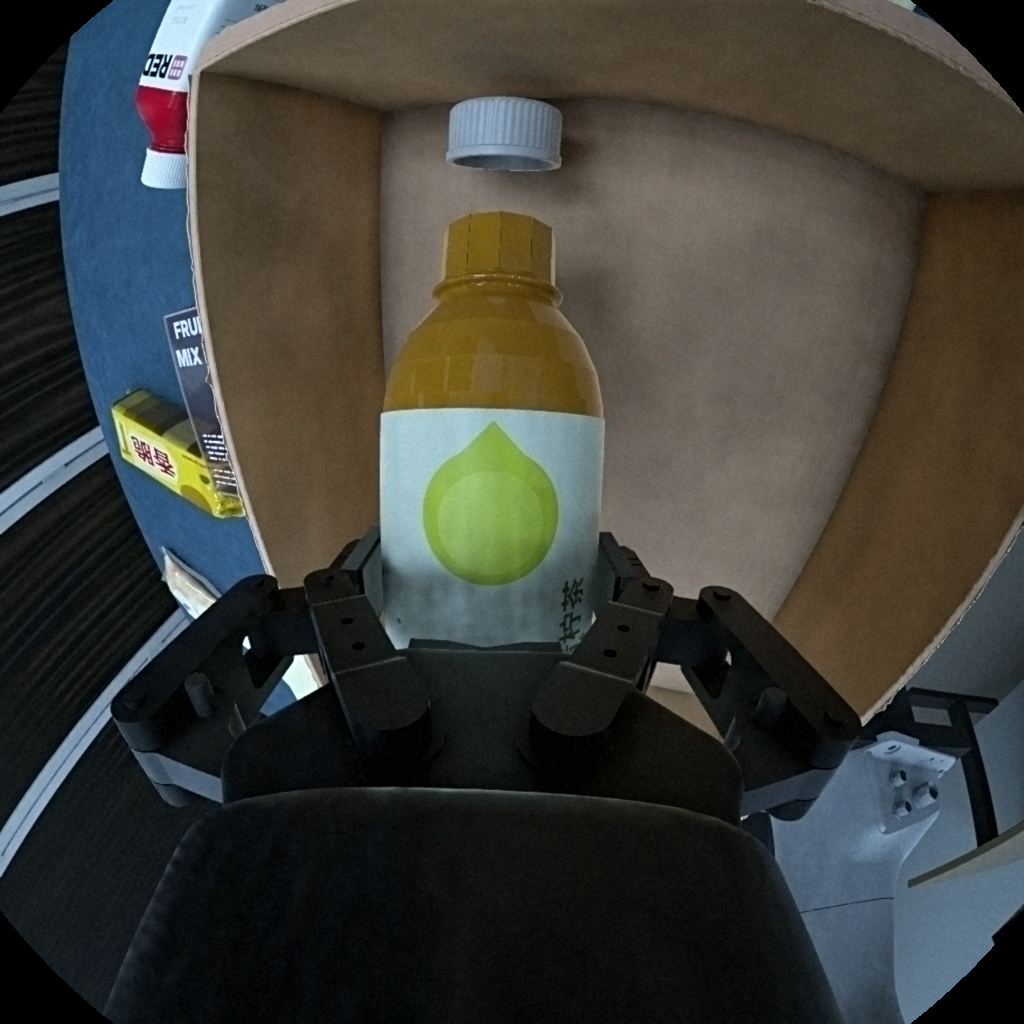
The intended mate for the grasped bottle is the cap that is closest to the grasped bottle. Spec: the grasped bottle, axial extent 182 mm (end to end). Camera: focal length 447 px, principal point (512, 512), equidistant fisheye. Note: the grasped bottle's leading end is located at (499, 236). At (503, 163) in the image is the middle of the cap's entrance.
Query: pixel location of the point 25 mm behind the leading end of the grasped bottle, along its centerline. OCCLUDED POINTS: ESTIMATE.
(497, 307)
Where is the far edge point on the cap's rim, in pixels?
(503, 169)
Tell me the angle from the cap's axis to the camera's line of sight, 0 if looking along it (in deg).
81.2°
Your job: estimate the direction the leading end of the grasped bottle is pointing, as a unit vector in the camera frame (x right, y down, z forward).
[0.03, -0.99, -0.15]
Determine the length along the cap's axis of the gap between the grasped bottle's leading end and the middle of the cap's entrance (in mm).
29.0 mm
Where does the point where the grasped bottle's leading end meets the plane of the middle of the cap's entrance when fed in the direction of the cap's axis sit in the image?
(504, 152)
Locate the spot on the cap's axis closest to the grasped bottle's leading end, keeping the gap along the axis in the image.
(499, 236)
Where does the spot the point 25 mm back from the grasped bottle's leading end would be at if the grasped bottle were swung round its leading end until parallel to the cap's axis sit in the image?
(496, 309)
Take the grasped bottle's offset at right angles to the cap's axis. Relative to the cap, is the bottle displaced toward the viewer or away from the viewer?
Toward the viewer
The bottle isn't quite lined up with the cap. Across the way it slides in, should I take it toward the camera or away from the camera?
away
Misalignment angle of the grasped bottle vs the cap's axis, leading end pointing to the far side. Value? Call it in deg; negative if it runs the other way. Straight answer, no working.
26.9
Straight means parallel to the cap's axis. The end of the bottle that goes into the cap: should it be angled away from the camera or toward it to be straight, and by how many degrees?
Toward the camera, 26.9°
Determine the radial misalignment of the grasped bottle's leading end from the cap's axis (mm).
24.4 mm
